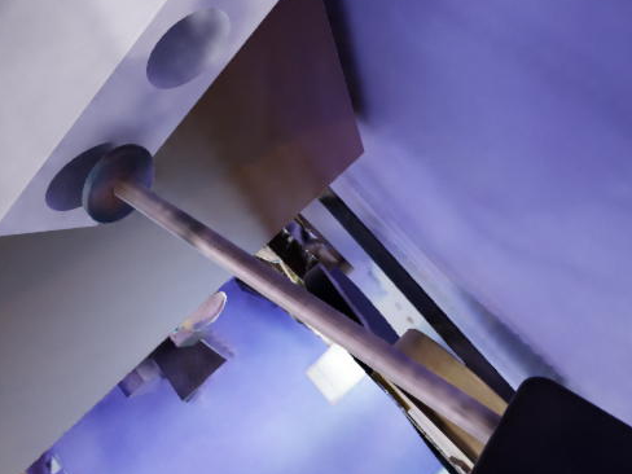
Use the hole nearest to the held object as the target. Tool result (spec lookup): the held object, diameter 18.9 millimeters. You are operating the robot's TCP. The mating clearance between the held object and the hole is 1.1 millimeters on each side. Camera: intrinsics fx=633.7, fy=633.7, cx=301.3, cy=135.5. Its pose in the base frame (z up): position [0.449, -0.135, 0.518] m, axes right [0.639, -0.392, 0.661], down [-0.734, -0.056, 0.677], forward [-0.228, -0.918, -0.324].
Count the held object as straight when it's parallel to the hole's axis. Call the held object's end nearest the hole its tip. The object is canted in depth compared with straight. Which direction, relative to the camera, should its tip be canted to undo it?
Toward the camera

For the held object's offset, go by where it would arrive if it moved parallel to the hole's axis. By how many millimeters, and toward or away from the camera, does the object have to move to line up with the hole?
1.0 mm toward the camera.

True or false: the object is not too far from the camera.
False

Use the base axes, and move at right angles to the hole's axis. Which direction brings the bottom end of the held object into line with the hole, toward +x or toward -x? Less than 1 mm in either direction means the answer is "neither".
-x

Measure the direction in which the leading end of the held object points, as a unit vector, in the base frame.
[-0.31, -0.08, -0.95]

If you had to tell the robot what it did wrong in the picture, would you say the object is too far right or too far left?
I'd say it's too far right.

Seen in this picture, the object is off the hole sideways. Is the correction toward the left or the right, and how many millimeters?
Toward the left, 3.7 mm

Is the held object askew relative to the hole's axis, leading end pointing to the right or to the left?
left

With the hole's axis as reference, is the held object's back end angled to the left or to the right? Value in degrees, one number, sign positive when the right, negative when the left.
13

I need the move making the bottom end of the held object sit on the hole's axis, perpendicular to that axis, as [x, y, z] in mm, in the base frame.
[-2.7, 2.8, 0.0]
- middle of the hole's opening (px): (90, 176)
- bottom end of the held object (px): (117, 182)
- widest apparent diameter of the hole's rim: 101 px
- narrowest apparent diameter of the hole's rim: 46 px
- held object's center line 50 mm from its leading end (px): (296, 300)
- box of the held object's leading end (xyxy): [81, 142, 149, 220]
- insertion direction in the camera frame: [-0.66, -0.68, 0.32]
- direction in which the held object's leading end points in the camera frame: [-0.80, -0.41, 0.45]
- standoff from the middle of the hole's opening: 4.4 mm
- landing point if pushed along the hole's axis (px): (106, 168)
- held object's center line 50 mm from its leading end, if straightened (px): (262, 361)
